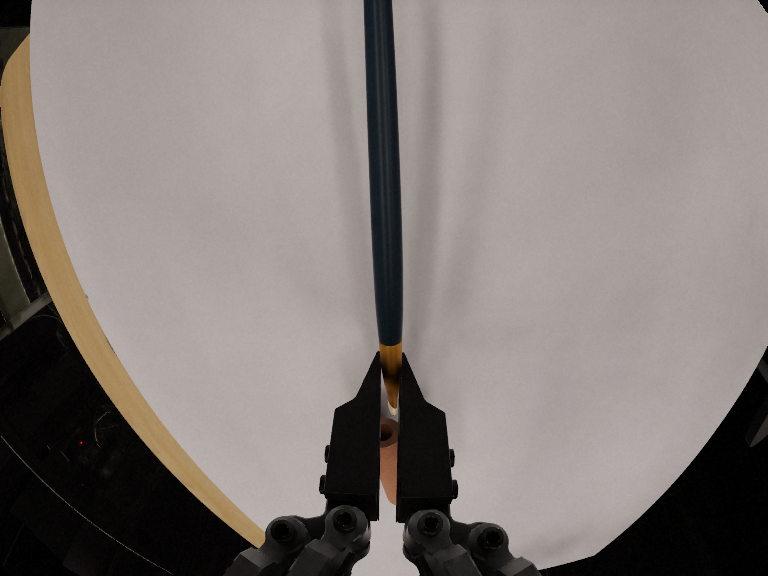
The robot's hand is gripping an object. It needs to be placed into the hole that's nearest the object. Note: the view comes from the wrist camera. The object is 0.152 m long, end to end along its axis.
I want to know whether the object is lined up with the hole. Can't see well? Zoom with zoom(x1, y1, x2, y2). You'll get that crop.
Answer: zoom(320, 350, 430, 460)
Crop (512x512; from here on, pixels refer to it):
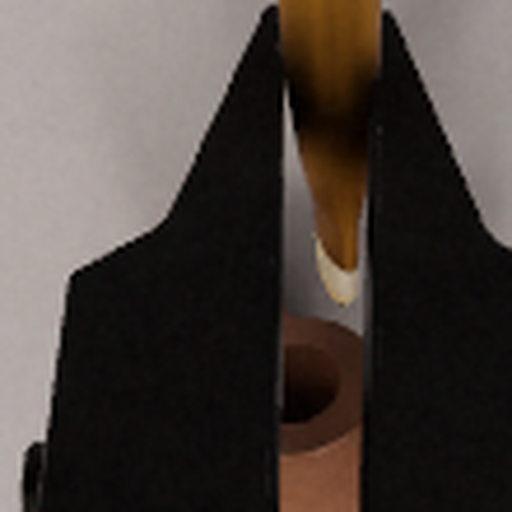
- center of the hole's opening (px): [292, 383]
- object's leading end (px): [338, 294]
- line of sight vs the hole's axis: 38°
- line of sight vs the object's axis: 32°
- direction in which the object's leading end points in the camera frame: [0.04, 0.81, 0.58]
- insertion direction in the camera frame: [0.16, 0.87, 0.46]
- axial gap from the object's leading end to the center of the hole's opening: 2.5 mm
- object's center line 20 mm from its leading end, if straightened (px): [301, 137]
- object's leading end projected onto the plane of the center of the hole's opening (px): [342, 312]

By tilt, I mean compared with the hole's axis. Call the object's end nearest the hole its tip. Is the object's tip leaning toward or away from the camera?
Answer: It's leaning away from the camera.

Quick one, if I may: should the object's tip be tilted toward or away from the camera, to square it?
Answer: Toward

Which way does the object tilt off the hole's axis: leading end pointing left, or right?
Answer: left

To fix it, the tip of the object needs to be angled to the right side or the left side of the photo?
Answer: It needs to be angled to the right side.

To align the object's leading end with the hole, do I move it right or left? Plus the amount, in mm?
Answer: 5.8 mm left

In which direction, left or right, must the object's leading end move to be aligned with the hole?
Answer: left

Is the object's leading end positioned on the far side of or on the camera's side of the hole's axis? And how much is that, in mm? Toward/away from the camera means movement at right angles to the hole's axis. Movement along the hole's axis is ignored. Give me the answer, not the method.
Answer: 6.7 mm to the far side

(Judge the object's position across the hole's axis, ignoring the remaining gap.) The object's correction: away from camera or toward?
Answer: Toward the camera.
